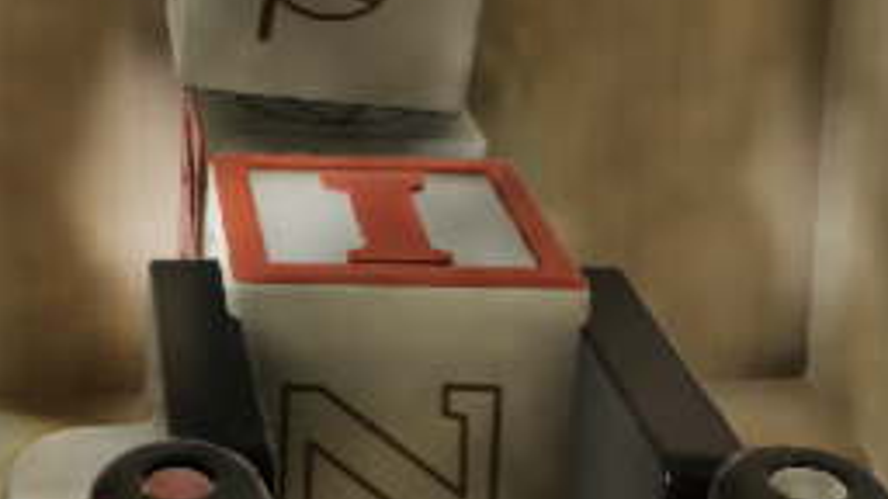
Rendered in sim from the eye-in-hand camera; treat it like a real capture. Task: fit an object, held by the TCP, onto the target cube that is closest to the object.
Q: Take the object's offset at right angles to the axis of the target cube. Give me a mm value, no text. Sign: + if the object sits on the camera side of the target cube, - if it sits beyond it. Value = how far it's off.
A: 4
